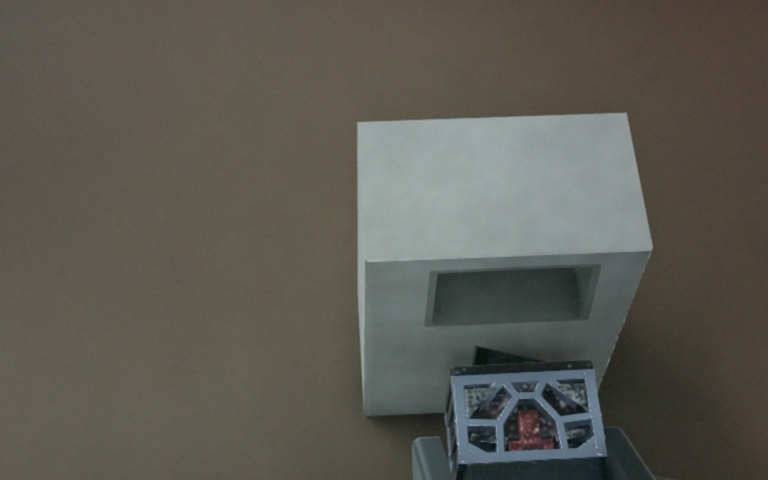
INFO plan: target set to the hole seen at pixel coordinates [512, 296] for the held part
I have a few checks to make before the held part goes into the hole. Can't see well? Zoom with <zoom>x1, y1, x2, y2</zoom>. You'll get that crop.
<zoom>370, 150, 700, 480</zoom>
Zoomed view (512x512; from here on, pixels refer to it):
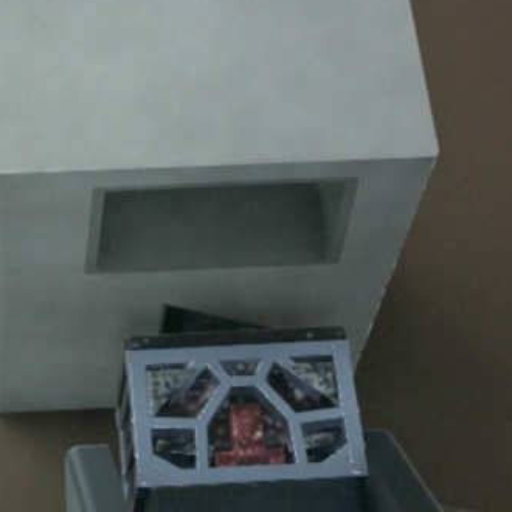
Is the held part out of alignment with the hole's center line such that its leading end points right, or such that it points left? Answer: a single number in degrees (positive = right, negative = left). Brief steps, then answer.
Leading end at [228, 359]
20 mm back along its center line: [244, 477]
If it were straight, that would be at [243, 478]
The difference has a component of 1.3 px right
At about 6.57 px/mm, that's 1.3 / 6.57 = 0.2 mm
Its tail end leans asin(0.2 / 20) = 1° that way, so its leading end points left
Answer: -1
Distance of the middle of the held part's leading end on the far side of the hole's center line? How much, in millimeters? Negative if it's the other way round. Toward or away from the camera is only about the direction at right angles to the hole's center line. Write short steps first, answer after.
Leading end at [228, 359], hole at [220, 226]
Gap along the axis ≈ 11.4 mm
Pushed straight in, it lands at [221, 295]
Its miss has a component of 67.8 px away from the camera
Scale that way ≈ 2.94 px/mm
Offset = 67.8 / 2.94 = 23.1 mm
Answer: 23.1
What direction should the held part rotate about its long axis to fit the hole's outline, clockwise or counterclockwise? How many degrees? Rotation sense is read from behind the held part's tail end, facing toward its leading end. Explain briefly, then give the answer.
Across its leading end, its midline runs from [118, 364] to [338, 354]
Matched to the hole, that would run from [118, 365] to [338, 353]
So it's rolled about 0°
Answer: 0 degrees
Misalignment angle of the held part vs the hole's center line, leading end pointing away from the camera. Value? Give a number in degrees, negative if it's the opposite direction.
1
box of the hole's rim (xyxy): [95, 180, 353, 270]
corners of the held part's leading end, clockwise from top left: [123, 333], [349, 322], [327, 384], [114, 394]
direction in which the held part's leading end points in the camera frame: [-0.06, -0.84, 0.53]
